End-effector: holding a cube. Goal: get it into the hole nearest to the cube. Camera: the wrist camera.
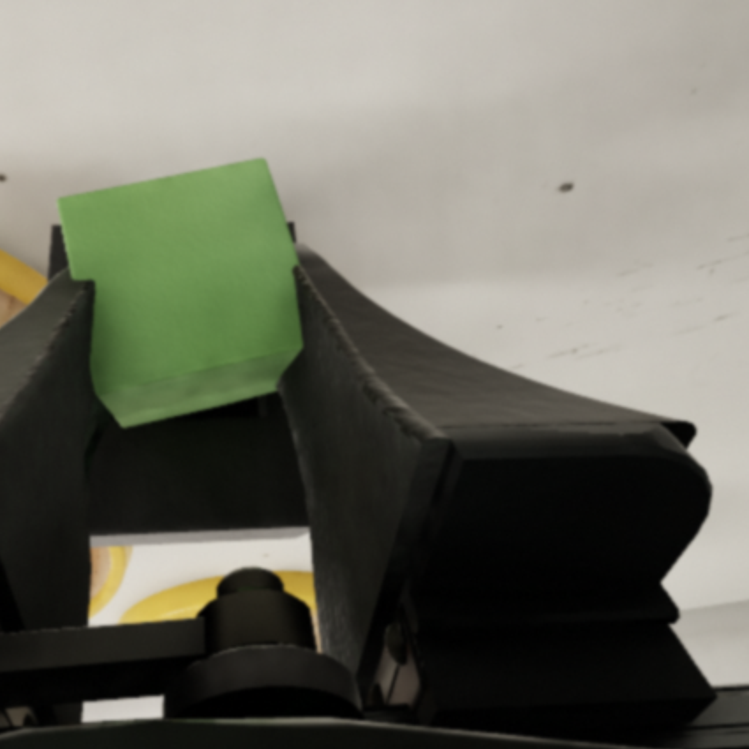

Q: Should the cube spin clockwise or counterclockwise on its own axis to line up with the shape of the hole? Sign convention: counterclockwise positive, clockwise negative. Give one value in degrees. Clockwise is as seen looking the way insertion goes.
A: -12.5
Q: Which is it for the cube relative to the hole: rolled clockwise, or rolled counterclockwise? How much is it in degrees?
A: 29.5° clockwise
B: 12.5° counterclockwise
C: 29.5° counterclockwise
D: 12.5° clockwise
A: B
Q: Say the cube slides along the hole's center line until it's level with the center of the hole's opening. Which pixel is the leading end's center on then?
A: [187, 335]
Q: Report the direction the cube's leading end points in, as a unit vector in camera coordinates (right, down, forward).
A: [-0.04, 0.30, 0.95]
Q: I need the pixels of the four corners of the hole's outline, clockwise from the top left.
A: [85, 259], [255, 257], [267, 416], [76, 422]
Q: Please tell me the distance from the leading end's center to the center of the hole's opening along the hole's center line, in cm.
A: 0.19 cm
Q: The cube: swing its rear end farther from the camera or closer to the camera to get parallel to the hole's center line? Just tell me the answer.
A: farther
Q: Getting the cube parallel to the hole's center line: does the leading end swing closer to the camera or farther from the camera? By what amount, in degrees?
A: closer, 5.5°
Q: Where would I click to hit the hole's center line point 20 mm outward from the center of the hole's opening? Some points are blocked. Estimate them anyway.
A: [168, 292]
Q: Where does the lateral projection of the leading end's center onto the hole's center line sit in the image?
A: [171, 330]
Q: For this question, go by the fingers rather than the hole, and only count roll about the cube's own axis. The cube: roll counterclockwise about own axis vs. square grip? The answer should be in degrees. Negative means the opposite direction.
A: 12.7
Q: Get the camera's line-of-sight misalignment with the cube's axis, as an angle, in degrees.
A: 17.4°
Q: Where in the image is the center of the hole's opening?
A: [172, 334]
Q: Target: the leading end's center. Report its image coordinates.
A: [187, 331]
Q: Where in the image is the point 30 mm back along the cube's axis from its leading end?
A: [182, 276]
